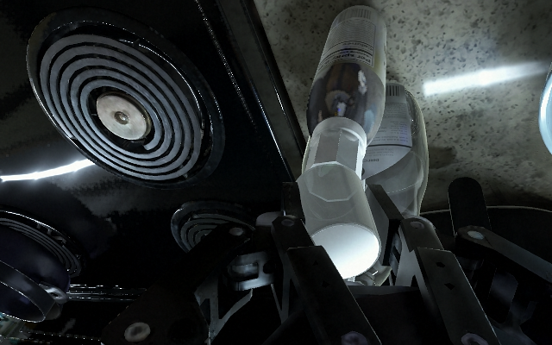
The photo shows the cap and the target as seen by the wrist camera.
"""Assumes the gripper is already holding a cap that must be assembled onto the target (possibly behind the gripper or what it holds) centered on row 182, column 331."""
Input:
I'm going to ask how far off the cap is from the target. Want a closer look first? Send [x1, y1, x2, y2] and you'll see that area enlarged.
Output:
[250, 140, 430, 320]
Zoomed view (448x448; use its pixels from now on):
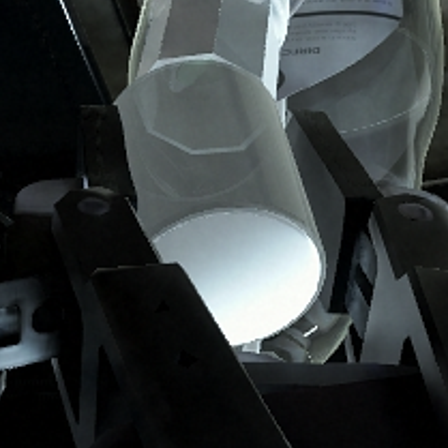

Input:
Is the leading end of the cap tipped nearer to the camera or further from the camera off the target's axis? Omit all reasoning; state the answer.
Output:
Further

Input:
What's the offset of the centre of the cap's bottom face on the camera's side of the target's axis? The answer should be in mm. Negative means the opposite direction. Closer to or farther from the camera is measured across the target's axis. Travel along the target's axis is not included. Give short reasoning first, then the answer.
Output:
Leading end at (191, 134), target at (201, 106)
Gap along the axis ≈ 10.0 mm
Pushed straight on, it lands at (197, 101)
Its miss has a component of 4.3 px nearer to the camera
Scale that way ≈ 3.43 px/mm
Offset = 4.3 / 3.43 = 1.3 mm
=> 1.3

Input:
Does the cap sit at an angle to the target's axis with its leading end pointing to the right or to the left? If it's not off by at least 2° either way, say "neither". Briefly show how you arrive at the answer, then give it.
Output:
Leading end at (191, 134)
30 mm back along its center line: (215, 237)
If it were straight, that would be at (169, 252)
The difference has a component of 41.7 px to the right
At about 5.75 px/mm, that's 41.7 / 5.75 = 7.3 mm
Its rear end leans asin(7.3 / 30) = 14° that way, so its leading end points to the left
=> Left
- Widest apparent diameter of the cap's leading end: 177 px
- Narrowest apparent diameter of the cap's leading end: 140 px
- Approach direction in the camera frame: [0.23, -0.66, 0.72]
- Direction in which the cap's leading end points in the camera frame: [-0.02, -0.55, 0.84]
